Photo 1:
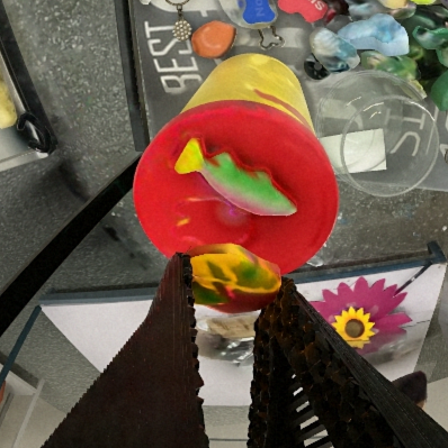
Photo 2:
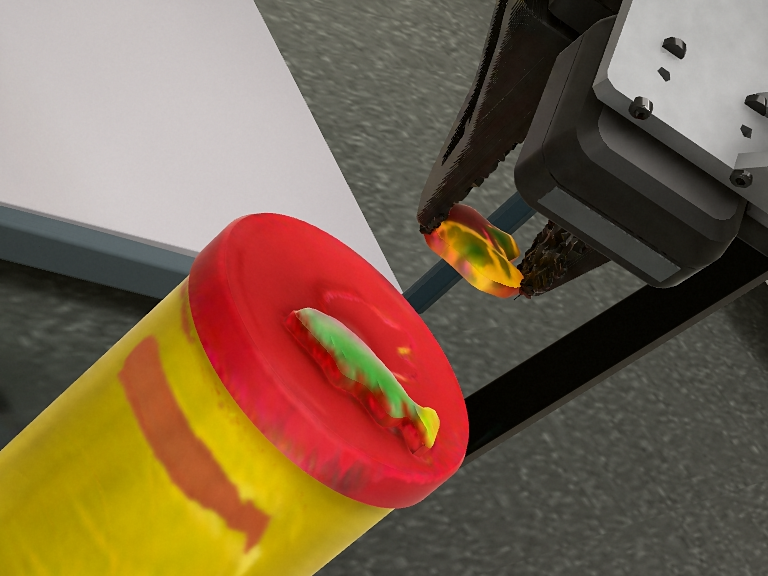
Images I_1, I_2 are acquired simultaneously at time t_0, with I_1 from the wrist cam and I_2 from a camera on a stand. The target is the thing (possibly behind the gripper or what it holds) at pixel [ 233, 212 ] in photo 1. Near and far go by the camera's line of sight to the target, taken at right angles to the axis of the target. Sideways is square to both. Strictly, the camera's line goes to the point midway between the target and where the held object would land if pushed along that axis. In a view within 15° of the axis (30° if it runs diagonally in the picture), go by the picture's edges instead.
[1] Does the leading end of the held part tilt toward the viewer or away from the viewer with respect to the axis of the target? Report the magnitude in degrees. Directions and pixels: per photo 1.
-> 0°
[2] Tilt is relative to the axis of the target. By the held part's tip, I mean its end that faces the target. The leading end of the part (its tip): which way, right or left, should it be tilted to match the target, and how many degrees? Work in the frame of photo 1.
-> Right, 4°
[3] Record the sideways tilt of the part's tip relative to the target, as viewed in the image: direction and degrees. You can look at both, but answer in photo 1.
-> Left, 4°
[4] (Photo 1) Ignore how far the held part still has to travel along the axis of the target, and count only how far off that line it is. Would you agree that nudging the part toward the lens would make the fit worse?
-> Yes
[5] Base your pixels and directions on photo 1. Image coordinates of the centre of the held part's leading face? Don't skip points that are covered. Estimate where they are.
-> (227, 275)
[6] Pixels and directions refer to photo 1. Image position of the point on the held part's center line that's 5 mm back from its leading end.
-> (226, 288)
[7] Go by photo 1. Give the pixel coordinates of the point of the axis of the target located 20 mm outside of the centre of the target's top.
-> (229, 243)
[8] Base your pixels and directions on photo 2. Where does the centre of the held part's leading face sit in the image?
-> (469, 254)
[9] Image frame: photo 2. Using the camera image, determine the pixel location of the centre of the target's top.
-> (350, 340)
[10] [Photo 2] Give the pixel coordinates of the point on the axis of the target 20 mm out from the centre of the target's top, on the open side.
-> (402, 293)
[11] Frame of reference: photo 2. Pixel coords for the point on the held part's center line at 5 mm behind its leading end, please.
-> (482, 241)
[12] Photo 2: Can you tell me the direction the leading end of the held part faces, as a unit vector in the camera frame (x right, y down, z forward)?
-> [-0.62, 0.63, 0.46]
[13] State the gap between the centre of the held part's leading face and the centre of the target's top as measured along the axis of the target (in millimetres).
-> 44
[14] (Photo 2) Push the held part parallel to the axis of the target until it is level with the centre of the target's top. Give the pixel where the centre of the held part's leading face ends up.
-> (351, 359)
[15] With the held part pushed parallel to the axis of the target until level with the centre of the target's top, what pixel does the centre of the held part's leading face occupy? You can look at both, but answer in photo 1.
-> (238, 196)
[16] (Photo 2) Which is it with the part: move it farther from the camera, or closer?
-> Move it farther from the camera, 7 mm.
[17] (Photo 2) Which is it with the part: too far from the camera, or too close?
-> Too close to the camera, 7 mm.
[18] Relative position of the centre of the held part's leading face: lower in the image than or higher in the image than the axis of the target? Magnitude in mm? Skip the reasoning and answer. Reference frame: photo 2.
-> 4 mm lower
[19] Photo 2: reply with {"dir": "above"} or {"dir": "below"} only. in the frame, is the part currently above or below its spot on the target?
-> {"dir": "below"}
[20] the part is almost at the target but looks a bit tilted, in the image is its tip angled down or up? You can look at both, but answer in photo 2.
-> its tip is angled down.
